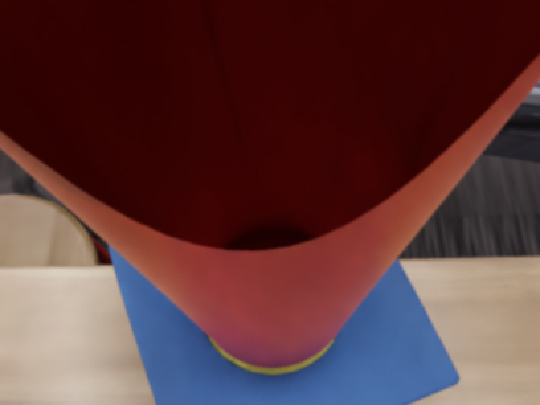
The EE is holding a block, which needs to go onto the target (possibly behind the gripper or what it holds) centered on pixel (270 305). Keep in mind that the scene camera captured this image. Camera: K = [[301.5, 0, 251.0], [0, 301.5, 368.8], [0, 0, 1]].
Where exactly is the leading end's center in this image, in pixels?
(272, 295)
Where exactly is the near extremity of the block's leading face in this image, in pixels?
(265, 368)
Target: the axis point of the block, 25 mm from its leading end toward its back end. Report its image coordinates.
(266, 239)
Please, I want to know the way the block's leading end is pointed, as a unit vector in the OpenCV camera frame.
[0.10, 0.15, 0.98]
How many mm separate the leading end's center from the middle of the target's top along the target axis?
5.5 mm
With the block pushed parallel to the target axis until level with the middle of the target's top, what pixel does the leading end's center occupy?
(271, 304)
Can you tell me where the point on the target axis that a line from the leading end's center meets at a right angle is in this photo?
(271, 296)
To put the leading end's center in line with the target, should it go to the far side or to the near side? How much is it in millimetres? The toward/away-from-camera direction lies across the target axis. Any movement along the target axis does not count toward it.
0.2 mm to the near side
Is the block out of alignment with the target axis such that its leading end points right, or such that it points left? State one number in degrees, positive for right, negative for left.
+4
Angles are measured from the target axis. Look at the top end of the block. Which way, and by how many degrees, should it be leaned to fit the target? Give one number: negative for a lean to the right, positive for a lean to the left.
-4°
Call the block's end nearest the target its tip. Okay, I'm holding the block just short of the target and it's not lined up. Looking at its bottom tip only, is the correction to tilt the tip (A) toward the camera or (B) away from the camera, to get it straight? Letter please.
A
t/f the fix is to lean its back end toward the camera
false
